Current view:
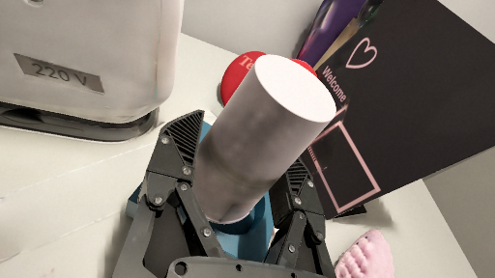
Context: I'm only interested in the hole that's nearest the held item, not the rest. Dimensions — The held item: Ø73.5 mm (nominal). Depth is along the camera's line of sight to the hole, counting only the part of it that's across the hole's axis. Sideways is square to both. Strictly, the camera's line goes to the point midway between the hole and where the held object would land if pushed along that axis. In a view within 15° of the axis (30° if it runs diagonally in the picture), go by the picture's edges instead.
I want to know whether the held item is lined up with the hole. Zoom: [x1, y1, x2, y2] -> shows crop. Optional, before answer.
[90, 8, 360, 278]
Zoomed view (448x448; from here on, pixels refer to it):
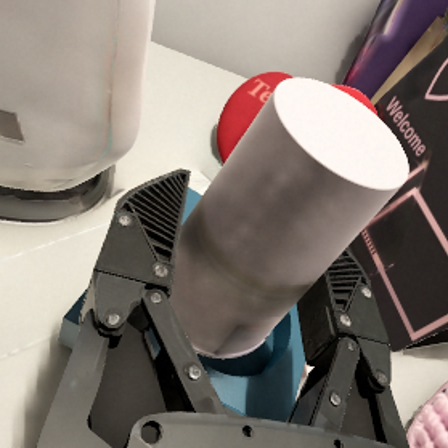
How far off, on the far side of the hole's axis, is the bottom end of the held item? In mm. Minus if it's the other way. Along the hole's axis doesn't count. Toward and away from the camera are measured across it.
-12
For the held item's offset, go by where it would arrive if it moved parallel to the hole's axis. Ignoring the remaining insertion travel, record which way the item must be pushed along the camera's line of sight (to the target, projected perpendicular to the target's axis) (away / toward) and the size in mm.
Away, 12 mm
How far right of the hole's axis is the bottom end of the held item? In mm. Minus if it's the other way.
-16
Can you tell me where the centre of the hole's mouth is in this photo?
(236, 311)
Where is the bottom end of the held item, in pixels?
(216, 291)
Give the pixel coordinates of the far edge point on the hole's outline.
(267, 273)
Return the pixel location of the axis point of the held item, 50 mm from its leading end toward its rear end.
(255, 241)
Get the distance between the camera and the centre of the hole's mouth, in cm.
24.3 cm
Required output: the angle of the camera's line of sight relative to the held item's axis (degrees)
35 deg
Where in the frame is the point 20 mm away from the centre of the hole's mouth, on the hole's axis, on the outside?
(250, 296)
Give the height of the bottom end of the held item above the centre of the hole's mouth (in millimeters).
19 mm
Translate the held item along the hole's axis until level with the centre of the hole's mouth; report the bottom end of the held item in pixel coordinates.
(204, 306)
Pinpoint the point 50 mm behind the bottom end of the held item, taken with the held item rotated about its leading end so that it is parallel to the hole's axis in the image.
(254, 243)
